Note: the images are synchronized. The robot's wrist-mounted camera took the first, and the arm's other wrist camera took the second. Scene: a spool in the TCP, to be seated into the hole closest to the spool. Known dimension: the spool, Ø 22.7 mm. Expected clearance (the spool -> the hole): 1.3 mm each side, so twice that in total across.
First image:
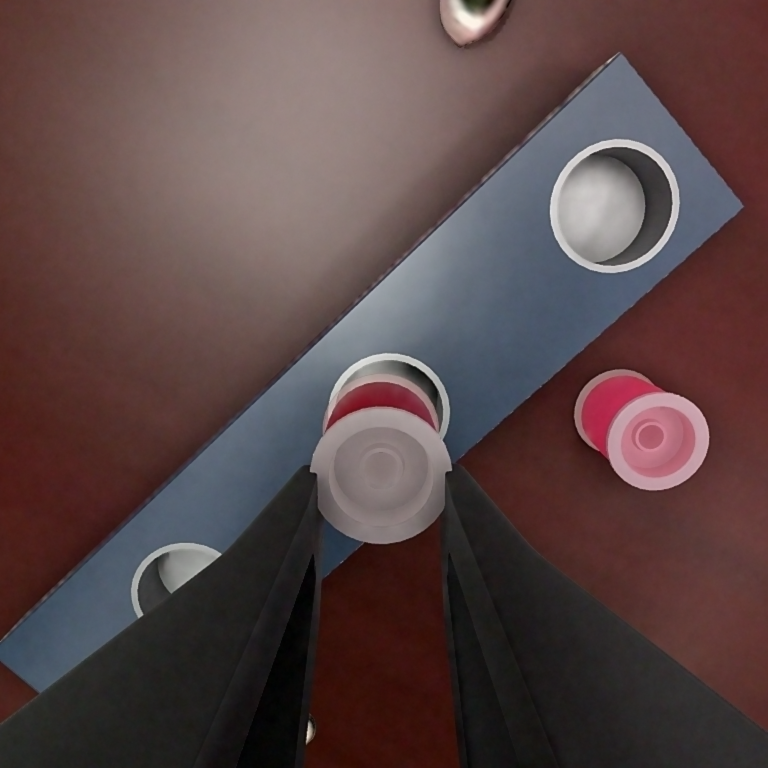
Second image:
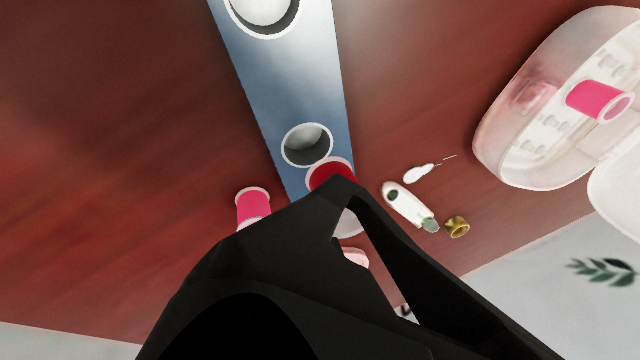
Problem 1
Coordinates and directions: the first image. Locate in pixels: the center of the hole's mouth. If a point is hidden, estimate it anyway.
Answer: (389, 413)
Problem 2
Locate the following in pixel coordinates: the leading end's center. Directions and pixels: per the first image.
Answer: (380, 429)
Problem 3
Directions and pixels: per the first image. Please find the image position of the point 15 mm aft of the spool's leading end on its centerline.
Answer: (380, 452)
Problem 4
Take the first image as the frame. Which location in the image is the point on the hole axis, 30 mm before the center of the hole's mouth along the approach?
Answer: (391, 453)
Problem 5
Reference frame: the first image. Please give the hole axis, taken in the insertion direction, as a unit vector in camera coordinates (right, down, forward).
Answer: [-0.01, -0.21, 0.98]
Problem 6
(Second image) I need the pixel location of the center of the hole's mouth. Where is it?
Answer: (307, 146)
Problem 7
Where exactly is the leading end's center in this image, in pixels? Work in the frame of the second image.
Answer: (328, 175)
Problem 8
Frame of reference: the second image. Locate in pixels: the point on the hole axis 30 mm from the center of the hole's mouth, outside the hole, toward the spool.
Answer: (323, 183)
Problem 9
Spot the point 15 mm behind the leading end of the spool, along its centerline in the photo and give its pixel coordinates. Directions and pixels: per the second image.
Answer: (338, 198)
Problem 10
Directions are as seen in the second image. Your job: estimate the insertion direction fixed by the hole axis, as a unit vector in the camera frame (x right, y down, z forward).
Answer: [-0.27, -0.65, 0.71]
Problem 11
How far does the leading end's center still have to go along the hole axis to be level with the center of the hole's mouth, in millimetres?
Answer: 25.2 mm
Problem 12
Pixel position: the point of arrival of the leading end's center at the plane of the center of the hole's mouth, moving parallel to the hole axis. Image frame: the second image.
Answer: (314, 145)
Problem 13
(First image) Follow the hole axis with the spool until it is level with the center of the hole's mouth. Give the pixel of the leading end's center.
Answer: (380, 398)
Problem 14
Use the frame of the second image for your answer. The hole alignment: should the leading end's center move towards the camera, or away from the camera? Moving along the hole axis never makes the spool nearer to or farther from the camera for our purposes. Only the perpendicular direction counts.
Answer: Towards
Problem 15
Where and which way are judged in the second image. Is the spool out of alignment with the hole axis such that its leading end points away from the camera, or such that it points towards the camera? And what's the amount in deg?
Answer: 0 degrees
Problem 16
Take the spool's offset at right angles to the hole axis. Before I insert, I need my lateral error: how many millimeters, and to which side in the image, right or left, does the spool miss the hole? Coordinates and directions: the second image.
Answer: 3.7 mm, right
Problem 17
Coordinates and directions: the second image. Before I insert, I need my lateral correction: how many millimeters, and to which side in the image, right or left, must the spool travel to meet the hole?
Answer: 3.7 mm, left
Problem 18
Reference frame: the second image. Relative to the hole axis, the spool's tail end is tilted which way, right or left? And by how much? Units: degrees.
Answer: 0 degrees
